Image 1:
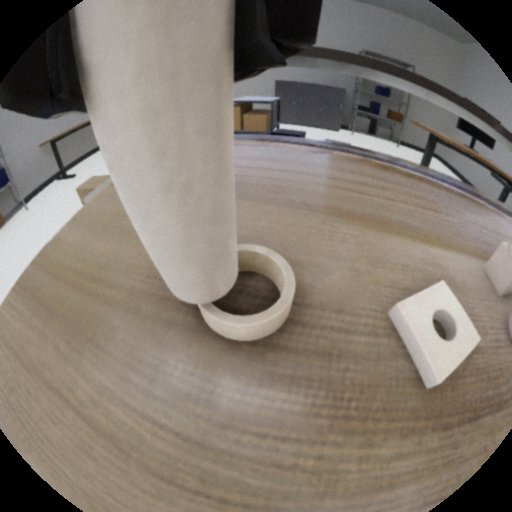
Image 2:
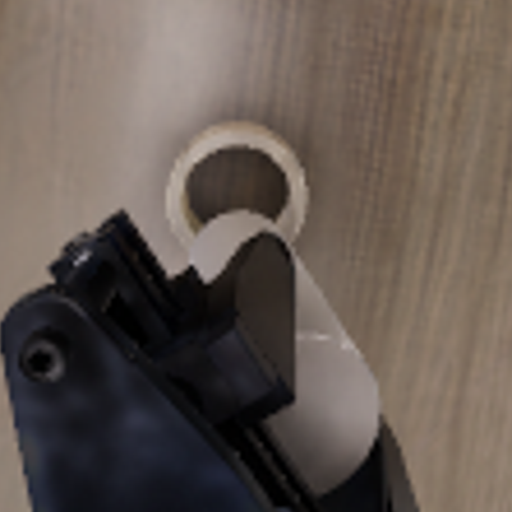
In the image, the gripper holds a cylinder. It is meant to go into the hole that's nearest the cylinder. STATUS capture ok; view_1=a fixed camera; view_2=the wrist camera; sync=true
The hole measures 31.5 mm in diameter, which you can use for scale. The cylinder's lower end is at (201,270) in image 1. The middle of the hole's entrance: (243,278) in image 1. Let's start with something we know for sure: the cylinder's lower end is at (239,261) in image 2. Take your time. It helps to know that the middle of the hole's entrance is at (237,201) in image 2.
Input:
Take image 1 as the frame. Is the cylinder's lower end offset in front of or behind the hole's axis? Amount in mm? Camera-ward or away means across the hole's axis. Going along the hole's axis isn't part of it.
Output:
behind, 5 mm
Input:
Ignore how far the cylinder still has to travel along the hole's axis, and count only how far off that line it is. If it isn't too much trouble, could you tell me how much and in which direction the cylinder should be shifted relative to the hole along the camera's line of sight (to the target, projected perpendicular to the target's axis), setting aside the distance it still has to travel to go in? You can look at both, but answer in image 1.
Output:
5 mm toward the camera
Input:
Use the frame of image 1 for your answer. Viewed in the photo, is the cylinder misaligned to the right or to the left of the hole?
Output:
Left
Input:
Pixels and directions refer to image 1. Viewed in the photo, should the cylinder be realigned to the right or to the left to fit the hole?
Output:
Right
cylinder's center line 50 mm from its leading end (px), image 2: (264,328)
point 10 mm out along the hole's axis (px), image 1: (242,261)
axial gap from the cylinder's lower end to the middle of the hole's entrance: 3 mm
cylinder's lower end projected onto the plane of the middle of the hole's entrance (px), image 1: (202,275)
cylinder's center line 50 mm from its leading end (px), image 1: (171,150)
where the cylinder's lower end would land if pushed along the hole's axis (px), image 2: (239,257)
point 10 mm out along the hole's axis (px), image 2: (236,211)
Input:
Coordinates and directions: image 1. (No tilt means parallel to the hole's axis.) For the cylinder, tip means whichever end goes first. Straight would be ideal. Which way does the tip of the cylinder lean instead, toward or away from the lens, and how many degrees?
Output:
Away from the lens, 8°
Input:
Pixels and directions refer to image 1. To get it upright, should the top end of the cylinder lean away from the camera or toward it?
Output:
away
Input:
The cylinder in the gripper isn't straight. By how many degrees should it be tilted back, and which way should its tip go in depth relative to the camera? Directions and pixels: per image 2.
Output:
3°, tip toward the camera
